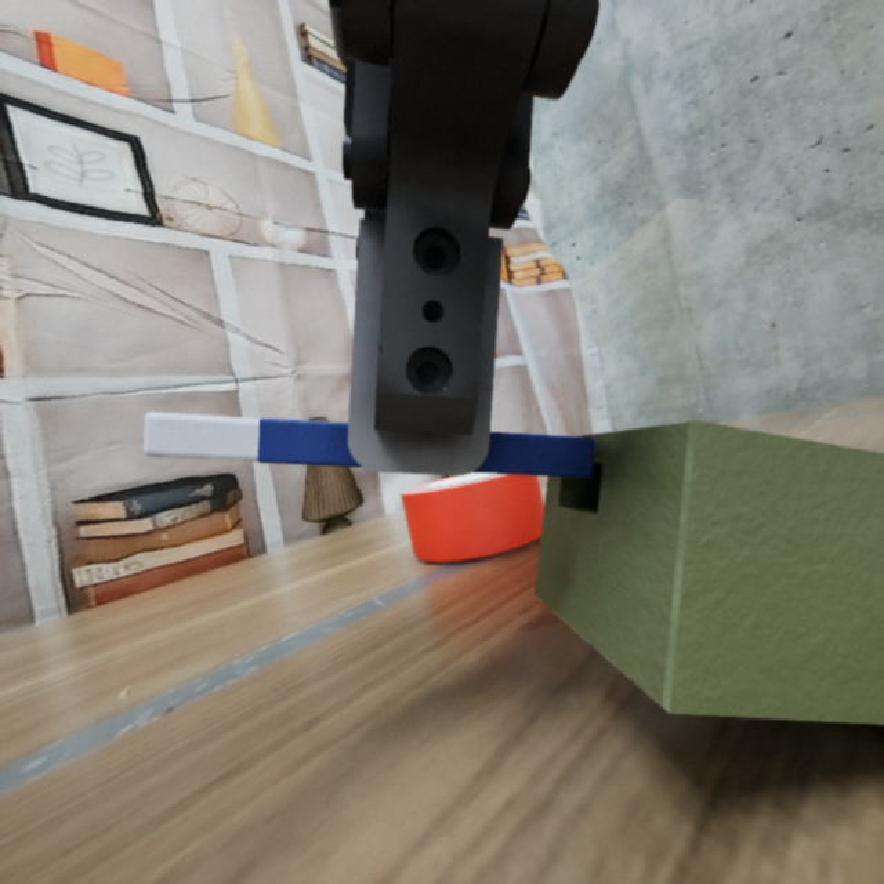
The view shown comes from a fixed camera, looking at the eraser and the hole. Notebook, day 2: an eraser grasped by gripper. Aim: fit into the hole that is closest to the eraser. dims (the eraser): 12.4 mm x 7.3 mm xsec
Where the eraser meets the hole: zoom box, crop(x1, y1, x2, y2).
crop(500, 370, 670, 540)
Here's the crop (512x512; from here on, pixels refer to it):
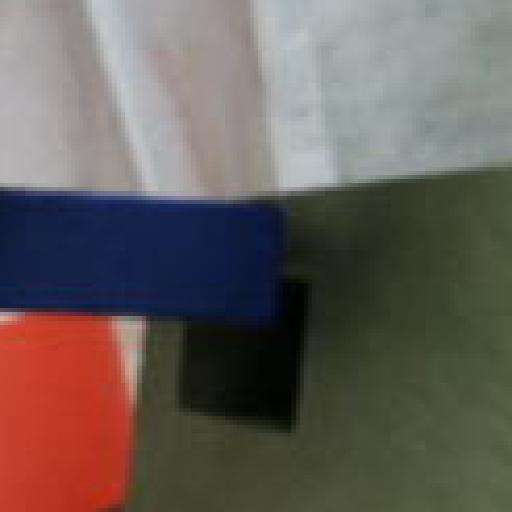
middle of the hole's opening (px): [237, 341]
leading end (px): [235, 258]
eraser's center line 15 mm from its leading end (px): [14, 246]
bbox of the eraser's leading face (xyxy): [188, 200, 290, 326]
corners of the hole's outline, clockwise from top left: [192, 263], [312, 260], [293, 436], [175, 407]
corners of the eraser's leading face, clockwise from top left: [196, 200], [290, 205], [281, 326], [188, 302]
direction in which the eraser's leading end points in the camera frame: [0.99, 0.06, 0.15]
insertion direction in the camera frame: [0.98, 0.15, 0.14]

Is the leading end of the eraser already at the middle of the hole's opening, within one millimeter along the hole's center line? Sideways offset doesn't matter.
yes
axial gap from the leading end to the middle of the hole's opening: 0.8 mm
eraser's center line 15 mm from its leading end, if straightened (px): [16, 224]
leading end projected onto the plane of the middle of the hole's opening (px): [247, 259]

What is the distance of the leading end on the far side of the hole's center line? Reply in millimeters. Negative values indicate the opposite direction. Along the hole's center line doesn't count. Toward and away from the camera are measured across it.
0.3

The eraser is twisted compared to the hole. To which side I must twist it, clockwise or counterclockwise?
Counterclockwise

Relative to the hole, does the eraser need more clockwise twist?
No.

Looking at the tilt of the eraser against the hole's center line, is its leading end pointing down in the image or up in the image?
up

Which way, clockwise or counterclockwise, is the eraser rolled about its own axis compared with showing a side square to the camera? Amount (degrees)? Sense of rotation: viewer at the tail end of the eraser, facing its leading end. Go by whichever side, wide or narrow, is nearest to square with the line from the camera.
clockwise, 3 degrees
